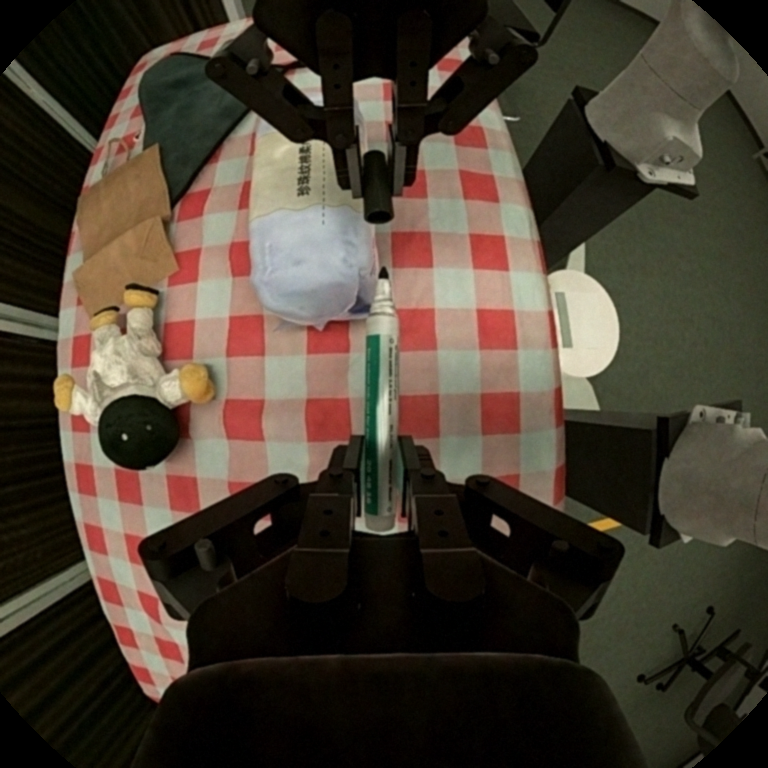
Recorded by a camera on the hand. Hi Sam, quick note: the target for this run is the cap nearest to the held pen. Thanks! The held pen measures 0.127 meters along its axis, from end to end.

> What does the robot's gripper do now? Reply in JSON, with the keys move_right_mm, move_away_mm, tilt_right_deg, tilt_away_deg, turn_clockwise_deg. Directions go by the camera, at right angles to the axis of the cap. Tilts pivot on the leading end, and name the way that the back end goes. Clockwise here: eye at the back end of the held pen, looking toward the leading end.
{"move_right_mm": -0.2, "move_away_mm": 3.0, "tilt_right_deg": 5, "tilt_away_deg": 0, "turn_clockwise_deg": 0}
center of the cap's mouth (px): (379, 217)
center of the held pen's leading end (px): (383, 266)
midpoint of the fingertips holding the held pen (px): (380, 460)
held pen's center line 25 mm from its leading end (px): (383, 315)
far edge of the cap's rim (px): (379, 222)
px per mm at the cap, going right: 1.9
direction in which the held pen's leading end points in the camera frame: [0.01, -1.00, 0.03]
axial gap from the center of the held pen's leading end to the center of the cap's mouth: 3.03 cm
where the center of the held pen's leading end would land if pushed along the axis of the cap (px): (379, 214)
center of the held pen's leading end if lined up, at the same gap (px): (383, 269)
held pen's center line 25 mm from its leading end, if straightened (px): (387, 315)
